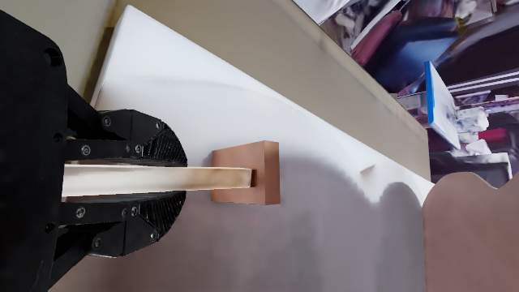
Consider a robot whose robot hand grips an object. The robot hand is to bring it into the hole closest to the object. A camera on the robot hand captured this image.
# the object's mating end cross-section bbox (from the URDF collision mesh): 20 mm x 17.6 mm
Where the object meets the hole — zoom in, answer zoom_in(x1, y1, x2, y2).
zoom_in(160, 130, 270, 240)
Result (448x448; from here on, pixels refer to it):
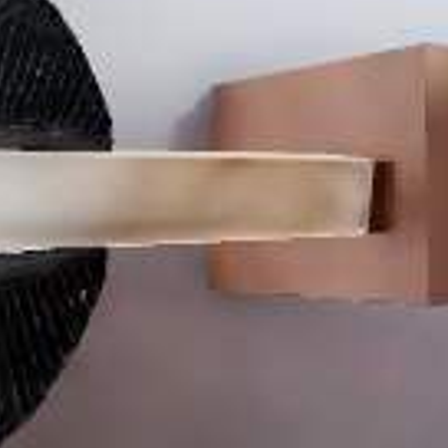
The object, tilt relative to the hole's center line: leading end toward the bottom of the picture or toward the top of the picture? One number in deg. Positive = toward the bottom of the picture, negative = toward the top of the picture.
-1
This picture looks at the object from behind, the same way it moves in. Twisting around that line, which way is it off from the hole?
Clockwise.
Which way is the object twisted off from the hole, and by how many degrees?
Clockwise, 7°
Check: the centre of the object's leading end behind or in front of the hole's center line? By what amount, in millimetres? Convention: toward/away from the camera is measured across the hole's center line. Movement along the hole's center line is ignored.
2 mm behind
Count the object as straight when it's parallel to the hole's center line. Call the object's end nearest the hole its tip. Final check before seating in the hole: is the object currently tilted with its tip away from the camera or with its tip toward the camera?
It is tilted with its tip 2° toward the camera.
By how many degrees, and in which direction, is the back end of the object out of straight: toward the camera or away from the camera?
2°, away from the camera
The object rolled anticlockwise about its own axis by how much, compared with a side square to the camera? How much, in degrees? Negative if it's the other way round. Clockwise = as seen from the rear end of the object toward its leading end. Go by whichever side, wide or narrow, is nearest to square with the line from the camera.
-6
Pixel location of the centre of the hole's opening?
x=365, y=195
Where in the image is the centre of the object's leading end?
x=348, y=193
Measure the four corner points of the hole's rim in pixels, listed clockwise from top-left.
x=337, y=158, x=393, y=153, x=394, y=234, x=337, y=234
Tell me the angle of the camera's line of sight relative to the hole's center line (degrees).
49
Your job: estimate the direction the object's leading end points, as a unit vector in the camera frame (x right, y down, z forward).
[0.76, 0.08, 0.65]
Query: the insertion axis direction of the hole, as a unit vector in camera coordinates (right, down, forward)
[0.73, 0.10, 0.67]
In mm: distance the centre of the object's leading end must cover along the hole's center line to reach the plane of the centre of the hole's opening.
3 mm
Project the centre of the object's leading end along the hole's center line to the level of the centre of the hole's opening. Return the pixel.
x=358, y=193
